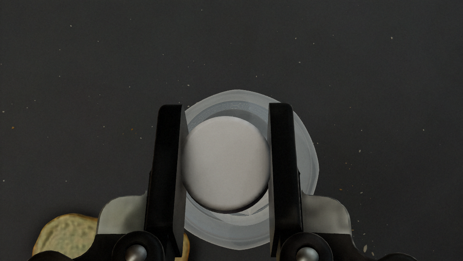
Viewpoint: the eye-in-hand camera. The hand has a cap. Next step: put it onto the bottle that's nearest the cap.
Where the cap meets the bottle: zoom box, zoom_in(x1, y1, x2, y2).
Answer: zoom_in(110, 80, 290, 260)
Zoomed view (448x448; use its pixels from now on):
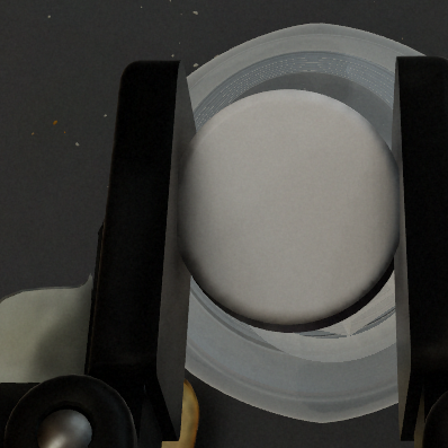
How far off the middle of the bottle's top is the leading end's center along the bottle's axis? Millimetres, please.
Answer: Unclear from nearly end-on: probably 0 to 9 mm. A side view would help.
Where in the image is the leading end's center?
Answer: (291, 216)
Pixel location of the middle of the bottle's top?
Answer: (332, 248)
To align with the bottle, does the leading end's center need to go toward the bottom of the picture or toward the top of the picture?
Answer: Down
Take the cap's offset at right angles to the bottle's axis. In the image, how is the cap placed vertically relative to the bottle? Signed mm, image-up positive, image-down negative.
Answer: +4.1 mm
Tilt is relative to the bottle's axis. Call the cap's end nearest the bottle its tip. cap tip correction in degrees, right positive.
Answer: -2
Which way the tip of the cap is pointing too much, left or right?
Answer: It points too much to the right.
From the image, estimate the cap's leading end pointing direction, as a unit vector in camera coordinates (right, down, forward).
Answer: [0.02, 0.15, 0.99]
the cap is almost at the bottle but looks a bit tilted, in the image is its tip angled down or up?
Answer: its tip is angled down.
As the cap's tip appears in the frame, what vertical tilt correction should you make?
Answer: Tip tilted up
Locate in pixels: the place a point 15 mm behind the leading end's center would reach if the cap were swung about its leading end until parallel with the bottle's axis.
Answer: (291, 225)
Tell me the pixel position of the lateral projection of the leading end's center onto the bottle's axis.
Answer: (332, 250)
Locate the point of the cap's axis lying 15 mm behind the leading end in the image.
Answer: (287, 205)
